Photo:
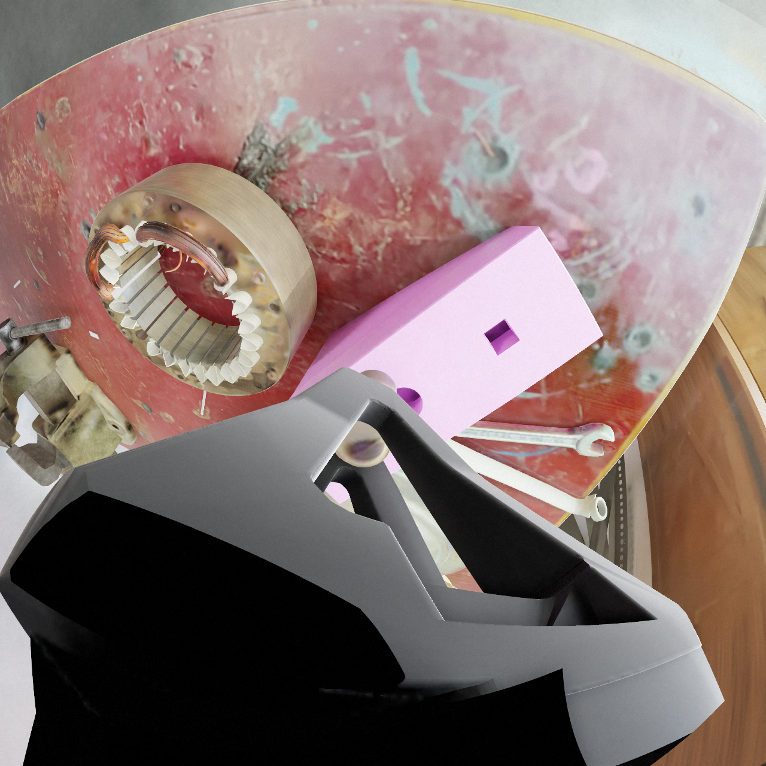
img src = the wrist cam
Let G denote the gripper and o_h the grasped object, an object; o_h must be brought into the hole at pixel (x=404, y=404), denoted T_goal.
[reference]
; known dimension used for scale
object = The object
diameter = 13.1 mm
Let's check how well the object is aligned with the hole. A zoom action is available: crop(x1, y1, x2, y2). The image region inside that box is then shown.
crop(280, 230, 560, 510)
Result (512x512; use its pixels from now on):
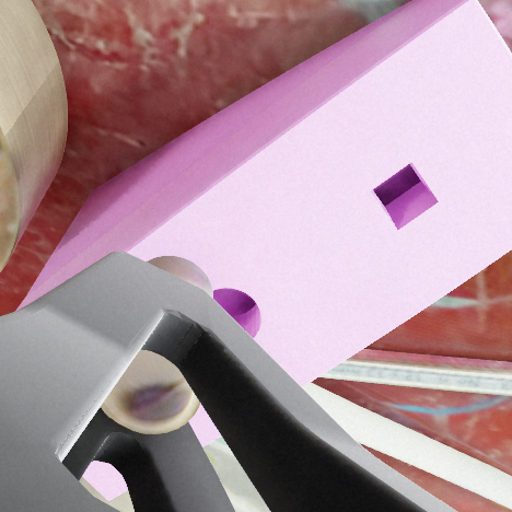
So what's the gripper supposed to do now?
Move the object 10.7 mm right and 20.2 mm to the far side. Then slide it straight in.
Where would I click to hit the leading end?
[170, 294]
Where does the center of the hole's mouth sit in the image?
[227, 319]
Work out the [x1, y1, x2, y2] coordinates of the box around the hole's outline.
[193, 288, 261, 348]
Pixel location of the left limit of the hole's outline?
[193, 313]
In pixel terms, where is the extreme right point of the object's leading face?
[212, 302]
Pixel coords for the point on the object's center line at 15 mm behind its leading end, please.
[159, 341]
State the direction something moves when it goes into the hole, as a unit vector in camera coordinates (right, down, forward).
[0.10, -0.39, 0.91]
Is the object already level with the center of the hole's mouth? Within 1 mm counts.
No
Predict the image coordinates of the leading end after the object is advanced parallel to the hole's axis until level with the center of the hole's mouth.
[192, 221]
